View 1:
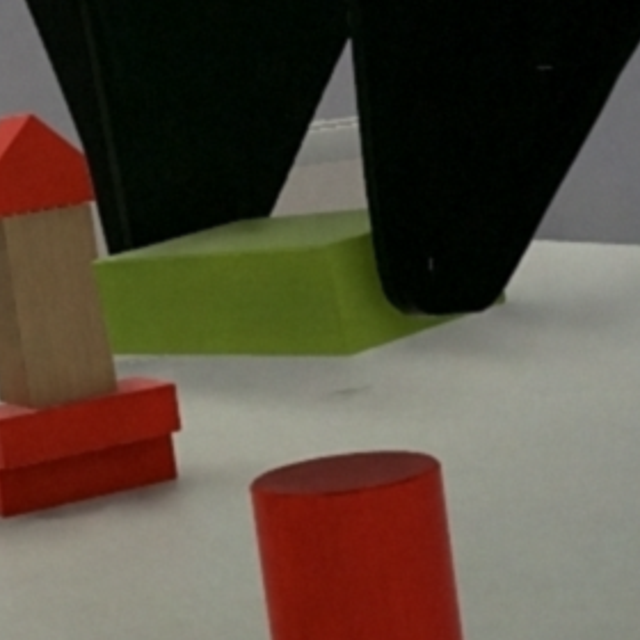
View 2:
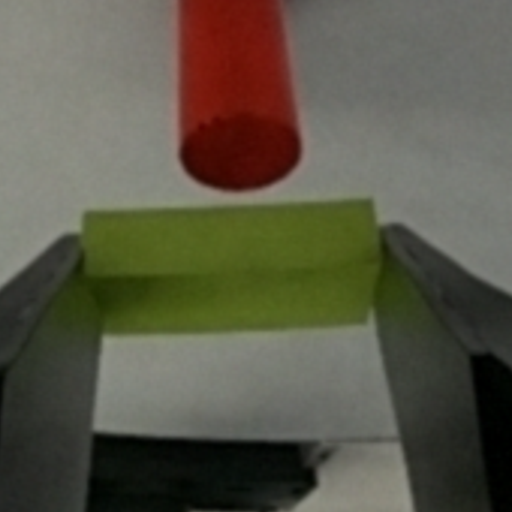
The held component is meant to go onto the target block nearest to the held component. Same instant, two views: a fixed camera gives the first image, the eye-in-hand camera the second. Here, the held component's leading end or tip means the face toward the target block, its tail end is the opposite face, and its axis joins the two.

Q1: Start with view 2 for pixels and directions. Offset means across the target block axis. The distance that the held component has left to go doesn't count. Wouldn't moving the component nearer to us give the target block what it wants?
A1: Yes
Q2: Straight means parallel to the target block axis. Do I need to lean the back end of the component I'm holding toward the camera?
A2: Yes.
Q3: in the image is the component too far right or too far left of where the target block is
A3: too far left
